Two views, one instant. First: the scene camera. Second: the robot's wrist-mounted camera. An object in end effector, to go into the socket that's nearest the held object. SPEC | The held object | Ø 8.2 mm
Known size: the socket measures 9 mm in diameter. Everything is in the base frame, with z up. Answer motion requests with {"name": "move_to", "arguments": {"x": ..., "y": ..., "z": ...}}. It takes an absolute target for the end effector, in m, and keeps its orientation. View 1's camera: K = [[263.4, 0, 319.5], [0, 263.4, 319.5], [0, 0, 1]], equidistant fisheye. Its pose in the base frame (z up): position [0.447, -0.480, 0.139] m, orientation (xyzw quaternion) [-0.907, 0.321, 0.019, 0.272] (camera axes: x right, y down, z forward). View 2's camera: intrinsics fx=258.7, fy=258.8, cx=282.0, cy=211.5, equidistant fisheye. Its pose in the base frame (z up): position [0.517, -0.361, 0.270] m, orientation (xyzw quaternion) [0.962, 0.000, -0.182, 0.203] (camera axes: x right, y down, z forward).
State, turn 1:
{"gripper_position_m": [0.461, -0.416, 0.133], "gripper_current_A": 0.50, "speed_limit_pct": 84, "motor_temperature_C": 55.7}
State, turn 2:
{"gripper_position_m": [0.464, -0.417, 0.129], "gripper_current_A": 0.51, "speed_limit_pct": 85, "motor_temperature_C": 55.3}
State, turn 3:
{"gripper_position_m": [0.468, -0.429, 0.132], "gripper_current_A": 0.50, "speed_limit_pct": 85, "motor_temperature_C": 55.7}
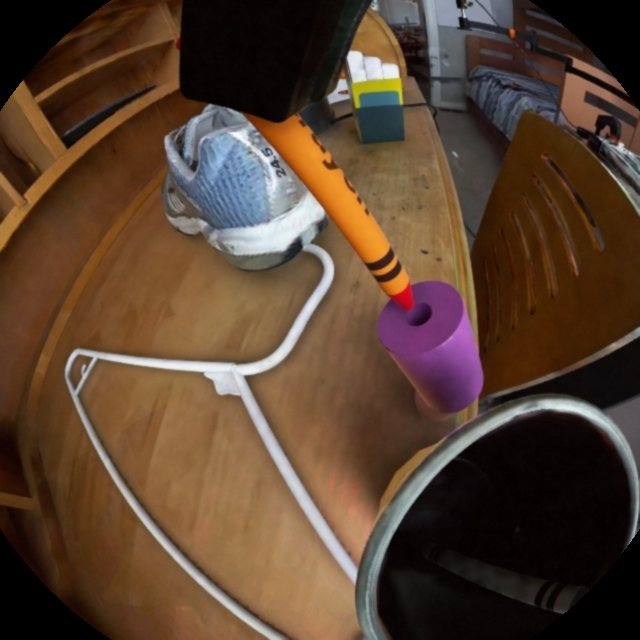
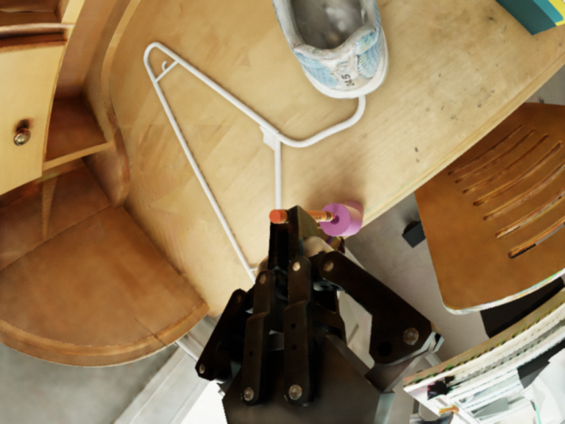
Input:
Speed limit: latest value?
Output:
85%
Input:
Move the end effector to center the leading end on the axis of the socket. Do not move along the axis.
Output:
{"name": "move_to", "arguments": {"x": 0.468, "y": -0.431, "z": 0.133}}
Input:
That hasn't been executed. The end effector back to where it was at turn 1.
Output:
{"name": "move_to", "arguments": {"x": 0.461, "y": -0.416, "z": 0.133}}
